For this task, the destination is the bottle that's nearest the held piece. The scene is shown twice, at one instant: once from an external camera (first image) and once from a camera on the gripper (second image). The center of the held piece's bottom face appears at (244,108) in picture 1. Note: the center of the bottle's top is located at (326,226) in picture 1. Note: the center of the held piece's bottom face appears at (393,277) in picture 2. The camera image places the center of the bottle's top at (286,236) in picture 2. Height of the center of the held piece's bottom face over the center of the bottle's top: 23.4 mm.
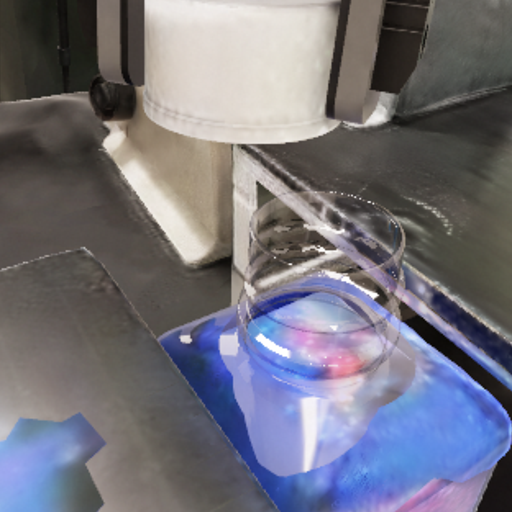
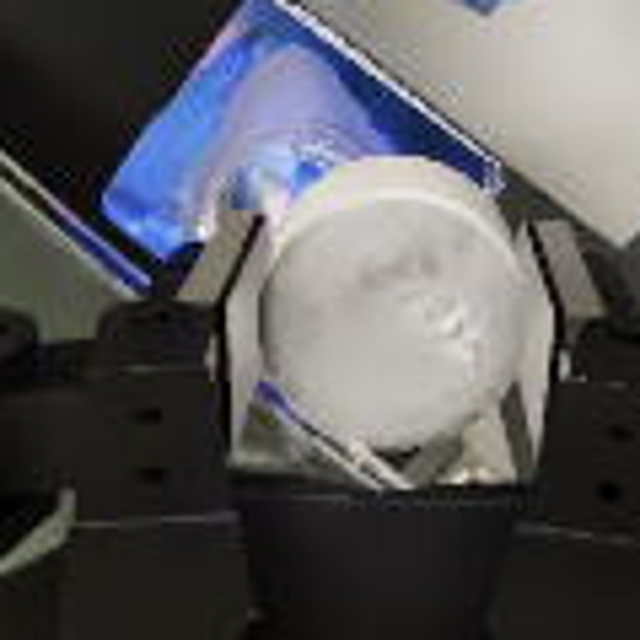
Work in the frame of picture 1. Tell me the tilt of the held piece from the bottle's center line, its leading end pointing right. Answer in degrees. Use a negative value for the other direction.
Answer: -1
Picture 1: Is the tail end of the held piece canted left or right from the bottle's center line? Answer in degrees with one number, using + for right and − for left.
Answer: 1
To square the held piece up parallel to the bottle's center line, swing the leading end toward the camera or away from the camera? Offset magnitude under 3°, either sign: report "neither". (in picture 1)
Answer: away
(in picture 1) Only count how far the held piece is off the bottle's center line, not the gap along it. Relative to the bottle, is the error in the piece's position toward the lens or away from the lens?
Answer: Away from the lens
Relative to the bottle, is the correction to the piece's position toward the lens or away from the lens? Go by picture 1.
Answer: Toward the lens
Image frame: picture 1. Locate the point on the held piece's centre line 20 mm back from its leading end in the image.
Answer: (248,7)
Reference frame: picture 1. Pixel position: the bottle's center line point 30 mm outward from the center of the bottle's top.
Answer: (341,95)
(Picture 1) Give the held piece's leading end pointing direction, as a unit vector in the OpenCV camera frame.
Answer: [-0.05, 0.88, 0.48]
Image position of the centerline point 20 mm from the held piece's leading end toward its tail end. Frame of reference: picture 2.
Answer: (393,321)
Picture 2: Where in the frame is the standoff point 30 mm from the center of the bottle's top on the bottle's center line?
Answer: (264,272)
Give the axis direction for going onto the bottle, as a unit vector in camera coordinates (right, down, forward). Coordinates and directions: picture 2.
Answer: [0.03, -0.12, 0.99]
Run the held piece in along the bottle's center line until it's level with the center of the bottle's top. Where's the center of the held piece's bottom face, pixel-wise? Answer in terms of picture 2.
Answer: (394,248)
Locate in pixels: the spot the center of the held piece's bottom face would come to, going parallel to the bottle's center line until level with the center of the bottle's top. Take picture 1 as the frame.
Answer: (242,203)
